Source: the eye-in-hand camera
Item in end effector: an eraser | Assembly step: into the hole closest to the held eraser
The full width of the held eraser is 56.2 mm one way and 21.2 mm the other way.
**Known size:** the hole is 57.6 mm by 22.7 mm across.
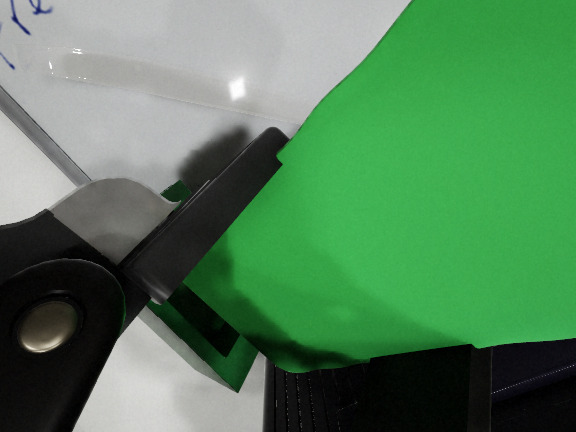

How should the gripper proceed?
Tilt the eraser's back end 16.4° down in the image and 6.5° away from the camera, pivoting on its leading end. Shift the eraser 2 mm up in the image and 6 mm toward the camera. Then slide it straight in.

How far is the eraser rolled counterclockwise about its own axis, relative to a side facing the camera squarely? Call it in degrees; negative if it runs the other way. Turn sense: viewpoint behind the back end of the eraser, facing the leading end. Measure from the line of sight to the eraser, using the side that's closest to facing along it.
28.4

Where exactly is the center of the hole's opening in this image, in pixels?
[200, 292]

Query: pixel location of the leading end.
[240, 299]

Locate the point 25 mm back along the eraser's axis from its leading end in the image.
[280, 278]

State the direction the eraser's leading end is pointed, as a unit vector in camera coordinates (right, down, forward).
[-0.54, 0.55, 0.64]

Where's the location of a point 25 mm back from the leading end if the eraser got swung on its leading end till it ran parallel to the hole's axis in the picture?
[289, 303]

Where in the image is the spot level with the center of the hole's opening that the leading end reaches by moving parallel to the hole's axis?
[210, 297]

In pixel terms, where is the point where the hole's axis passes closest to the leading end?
[229, 293]

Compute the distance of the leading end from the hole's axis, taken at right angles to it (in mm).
6
